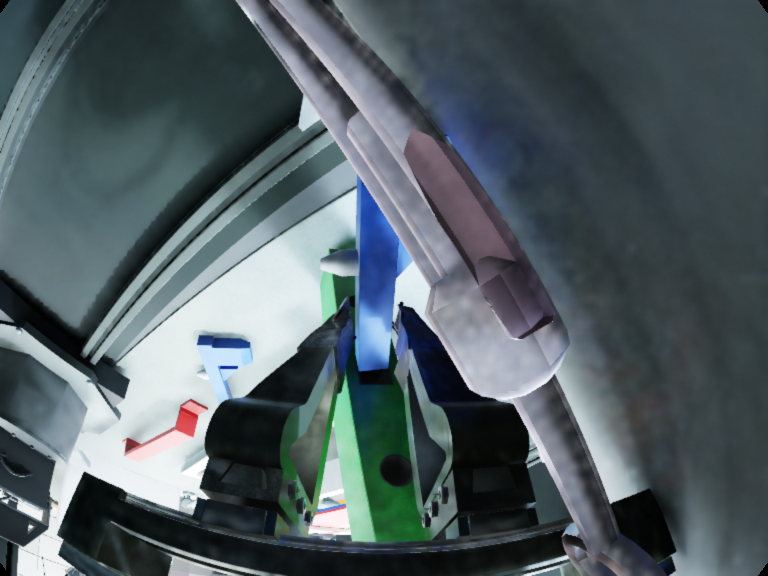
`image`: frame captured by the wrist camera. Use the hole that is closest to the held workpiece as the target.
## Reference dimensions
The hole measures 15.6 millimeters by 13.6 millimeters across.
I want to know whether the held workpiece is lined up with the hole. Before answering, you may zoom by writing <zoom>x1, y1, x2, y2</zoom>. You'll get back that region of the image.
<zoom>320, 240, 490, 410</zoom>
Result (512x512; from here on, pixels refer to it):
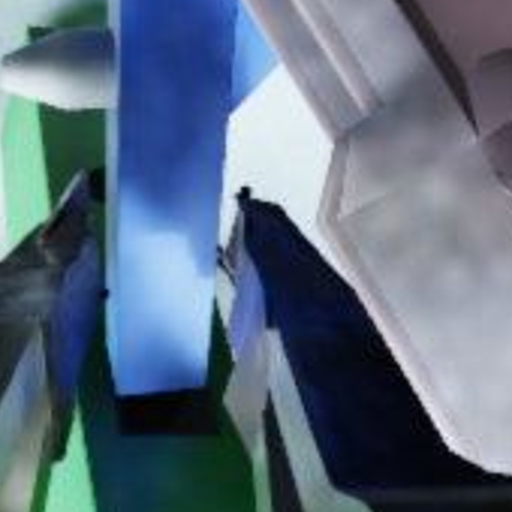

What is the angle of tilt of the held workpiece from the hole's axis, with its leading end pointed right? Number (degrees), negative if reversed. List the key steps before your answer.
Leading end at [155, 365]
50 mm back along its center line: [166, 91]
If it were straight, that would be at [263, 121]
The difference has a component of 101.4 px left
At about 7.84 px/mm, that's 101.4 / 7.84 = 12.9 mm
Its rear end leans asin(12.9 / 50) = 15° that way, so its leading end points right
Answer: 15

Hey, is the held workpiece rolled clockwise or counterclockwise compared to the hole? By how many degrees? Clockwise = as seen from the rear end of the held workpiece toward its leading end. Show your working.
Across its leading end, its midline runs from [111, 369] to [198, 360]
Matched to the hole, that would run from [111, 370] to [198, 359]
So it's rolled about 2° clockwise
Answer: clockwise, 2°

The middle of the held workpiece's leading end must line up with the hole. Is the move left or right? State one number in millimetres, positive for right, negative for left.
3.5
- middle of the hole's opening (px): [163, 398]
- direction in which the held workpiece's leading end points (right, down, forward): [-0.05, 0.84, 0.55]
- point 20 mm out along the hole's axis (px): [201, 319]
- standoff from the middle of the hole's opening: 4.8 mm
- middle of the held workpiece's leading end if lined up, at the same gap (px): [172, 380]
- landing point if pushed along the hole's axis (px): [147, 383]
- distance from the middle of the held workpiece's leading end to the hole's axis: 3.8 mm
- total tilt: 15°
